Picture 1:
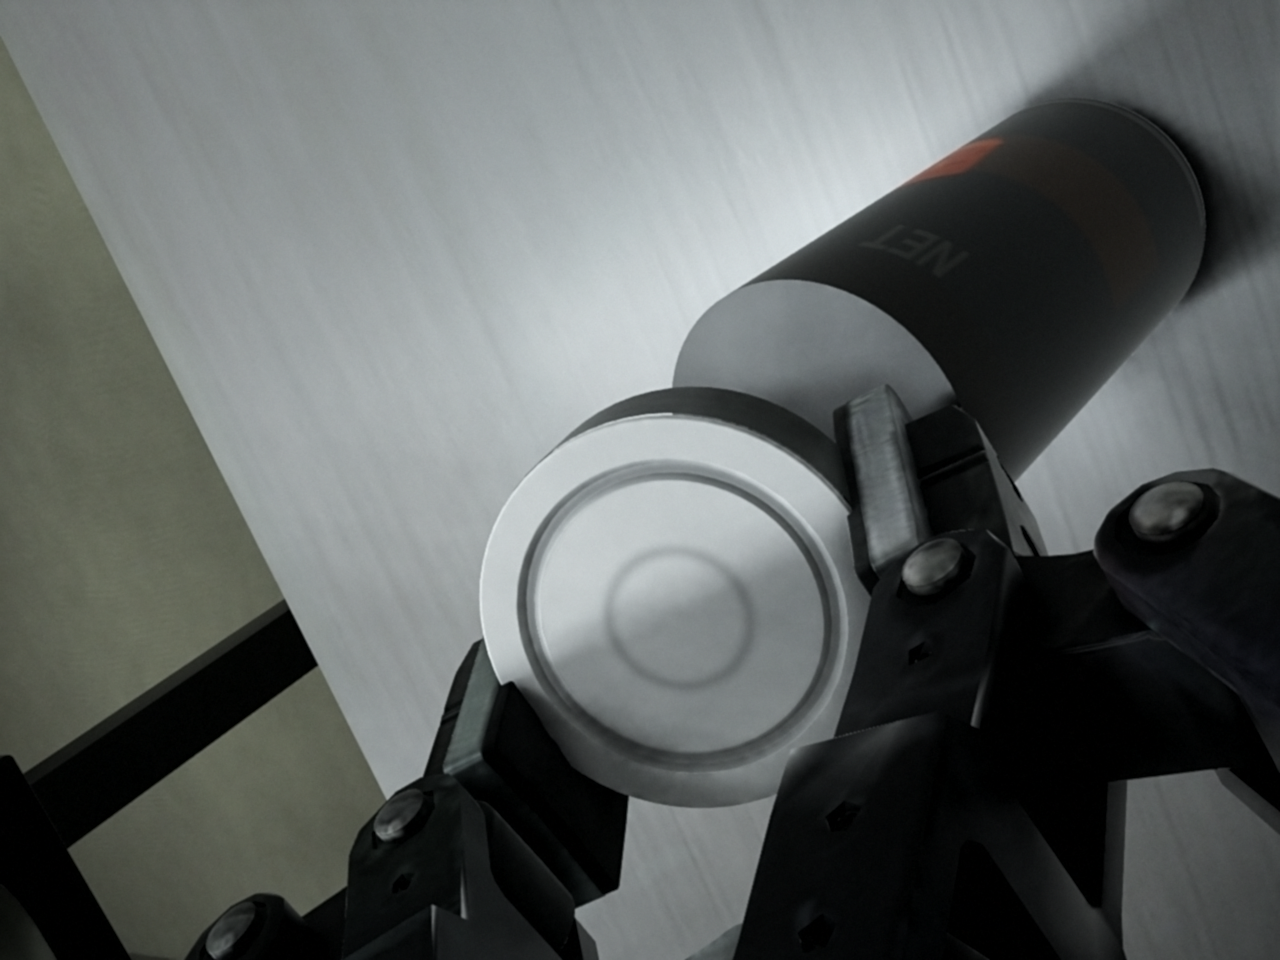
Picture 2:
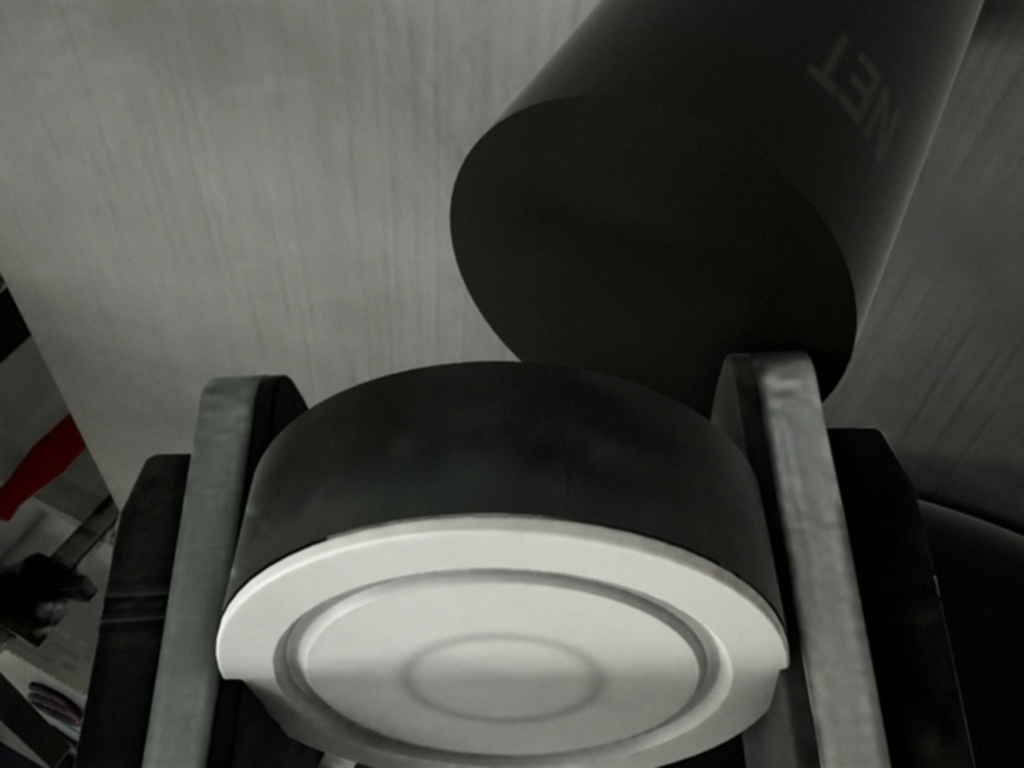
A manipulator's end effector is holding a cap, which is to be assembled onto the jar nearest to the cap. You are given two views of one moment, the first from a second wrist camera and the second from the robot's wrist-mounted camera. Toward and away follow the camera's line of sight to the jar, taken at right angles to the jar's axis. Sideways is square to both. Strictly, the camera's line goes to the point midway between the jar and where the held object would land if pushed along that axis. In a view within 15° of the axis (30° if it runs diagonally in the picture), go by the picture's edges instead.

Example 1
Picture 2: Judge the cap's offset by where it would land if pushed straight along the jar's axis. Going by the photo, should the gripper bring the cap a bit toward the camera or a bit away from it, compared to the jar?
A bit toward the camera, 3 mm.
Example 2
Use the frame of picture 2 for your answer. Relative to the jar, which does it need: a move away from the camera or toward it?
toward
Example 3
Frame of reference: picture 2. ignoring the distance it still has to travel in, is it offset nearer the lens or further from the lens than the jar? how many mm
further from the lens, 3 mm
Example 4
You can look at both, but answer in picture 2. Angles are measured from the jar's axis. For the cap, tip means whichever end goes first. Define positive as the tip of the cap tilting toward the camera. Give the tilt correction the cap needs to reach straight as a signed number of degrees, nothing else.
9
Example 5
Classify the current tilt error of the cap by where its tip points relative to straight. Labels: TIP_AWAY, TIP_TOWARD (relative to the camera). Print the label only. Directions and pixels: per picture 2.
TIP_AWAY
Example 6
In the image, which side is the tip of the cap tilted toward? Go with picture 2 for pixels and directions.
Left
